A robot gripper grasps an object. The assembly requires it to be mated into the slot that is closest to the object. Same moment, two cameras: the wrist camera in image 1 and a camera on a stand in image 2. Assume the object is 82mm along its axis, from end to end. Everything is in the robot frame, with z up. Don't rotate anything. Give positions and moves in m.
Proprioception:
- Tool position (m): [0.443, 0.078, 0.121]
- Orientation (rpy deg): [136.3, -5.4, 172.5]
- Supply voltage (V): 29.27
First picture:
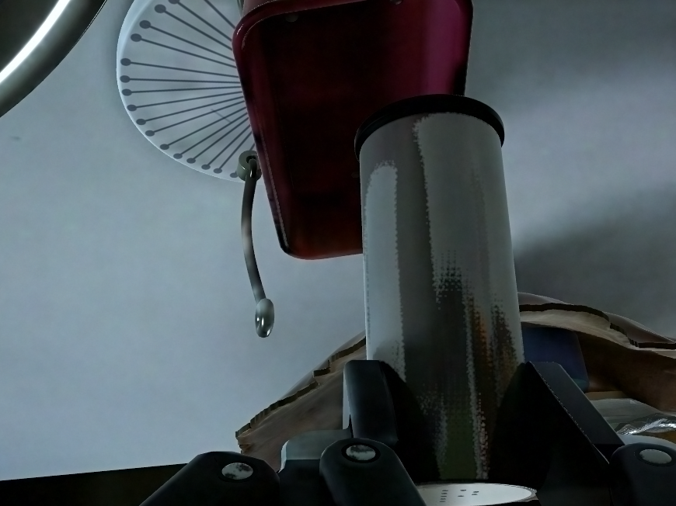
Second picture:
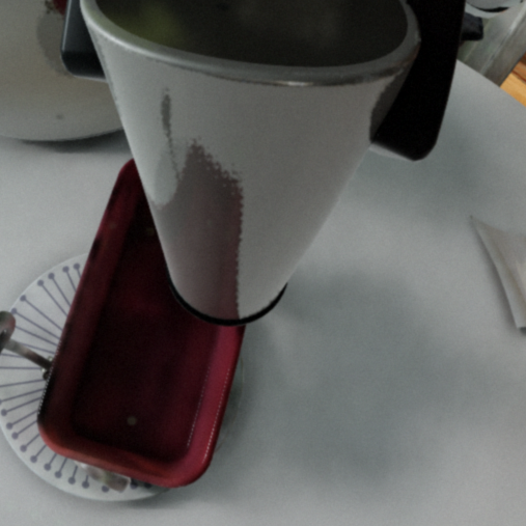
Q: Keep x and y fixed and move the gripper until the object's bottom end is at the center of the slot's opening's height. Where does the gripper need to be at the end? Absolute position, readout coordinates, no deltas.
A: [0.443, 0.078, 0.114]
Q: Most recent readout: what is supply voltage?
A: 29.27 V
